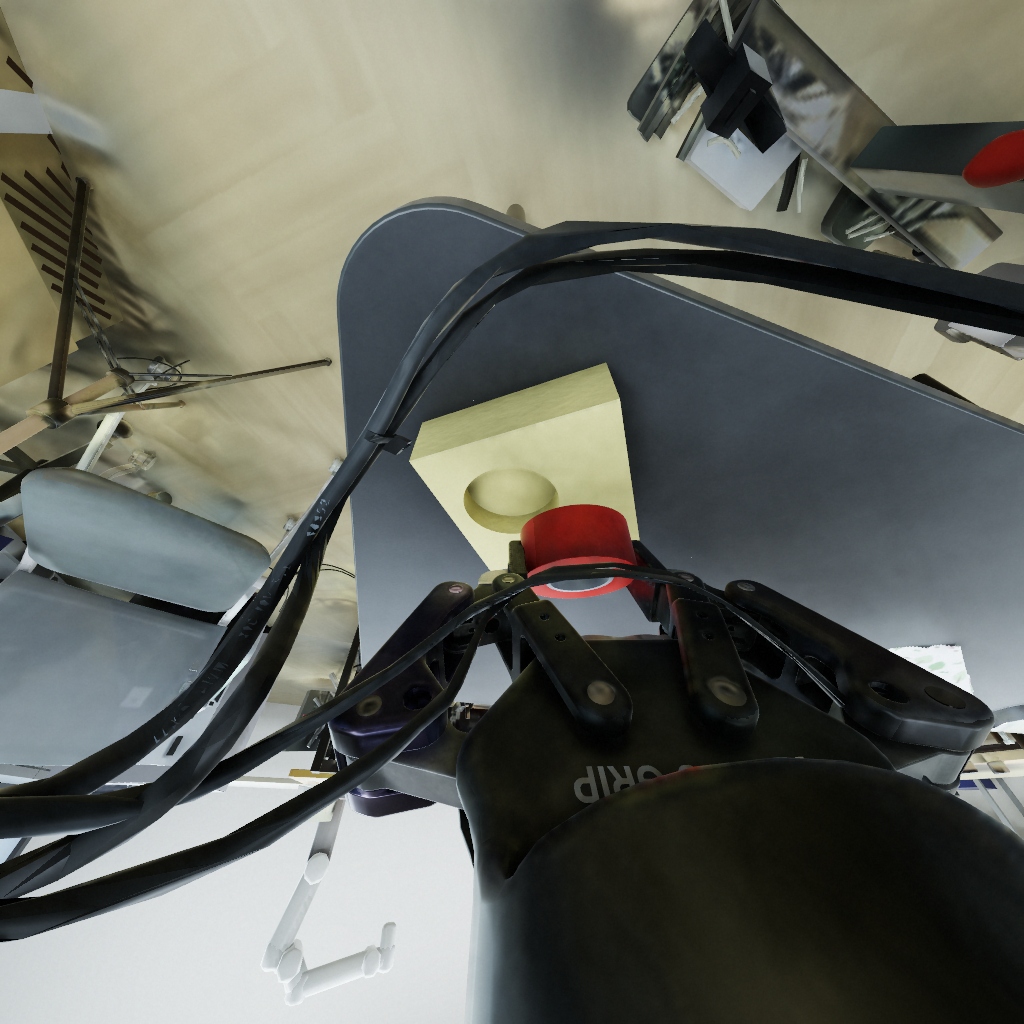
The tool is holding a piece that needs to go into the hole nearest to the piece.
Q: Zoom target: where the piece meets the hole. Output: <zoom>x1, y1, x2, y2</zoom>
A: <zoom>400, 360, 810, 770</zoom>
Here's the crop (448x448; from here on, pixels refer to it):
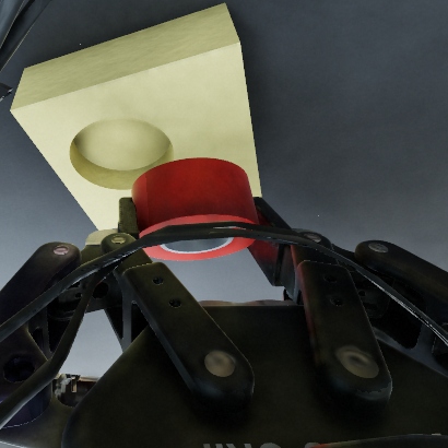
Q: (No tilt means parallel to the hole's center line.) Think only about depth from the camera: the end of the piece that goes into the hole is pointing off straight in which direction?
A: Toward the camera
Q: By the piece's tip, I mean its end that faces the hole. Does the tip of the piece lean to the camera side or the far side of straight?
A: It leans to the camera side, by 10°.
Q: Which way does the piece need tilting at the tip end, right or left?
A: Right
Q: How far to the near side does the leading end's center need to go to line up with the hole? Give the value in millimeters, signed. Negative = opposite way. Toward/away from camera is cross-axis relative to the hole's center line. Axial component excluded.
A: -3.4
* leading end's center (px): (188,188)
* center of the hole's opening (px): (121,157)
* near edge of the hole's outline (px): (116,117)
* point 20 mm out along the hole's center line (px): (120,188)
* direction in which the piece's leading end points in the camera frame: [-0.03, -0.85, 0.53]
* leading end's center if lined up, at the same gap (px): (120,196)
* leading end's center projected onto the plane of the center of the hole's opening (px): (183,149)
